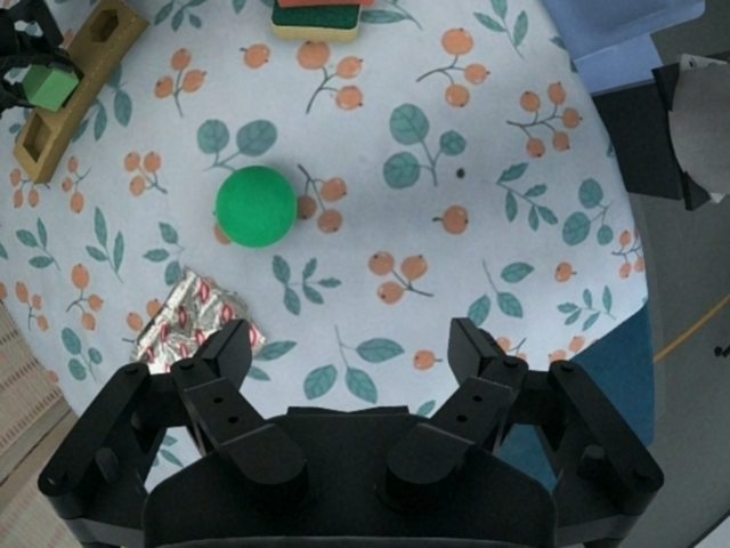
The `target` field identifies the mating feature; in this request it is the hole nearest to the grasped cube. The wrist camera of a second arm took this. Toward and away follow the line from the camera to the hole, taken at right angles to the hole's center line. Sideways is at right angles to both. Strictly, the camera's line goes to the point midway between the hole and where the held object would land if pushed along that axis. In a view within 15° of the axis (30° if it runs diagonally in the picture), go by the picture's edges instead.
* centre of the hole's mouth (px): (65, 82)
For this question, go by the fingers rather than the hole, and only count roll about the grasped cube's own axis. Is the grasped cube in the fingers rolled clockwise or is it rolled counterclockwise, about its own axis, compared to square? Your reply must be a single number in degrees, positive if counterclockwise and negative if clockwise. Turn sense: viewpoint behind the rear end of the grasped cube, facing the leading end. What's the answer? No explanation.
+7
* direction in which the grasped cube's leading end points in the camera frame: [-0.05, -0.14, 0.99]
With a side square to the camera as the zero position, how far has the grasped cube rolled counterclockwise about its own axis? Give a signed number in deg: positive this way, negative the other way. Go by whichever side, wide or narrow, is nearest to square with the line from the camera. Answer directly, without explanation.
-22
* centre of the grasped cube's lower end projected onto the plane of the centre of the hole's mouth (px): (64, 86)
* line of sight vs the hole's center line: 48°
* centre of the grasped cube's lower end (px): (61, 86)
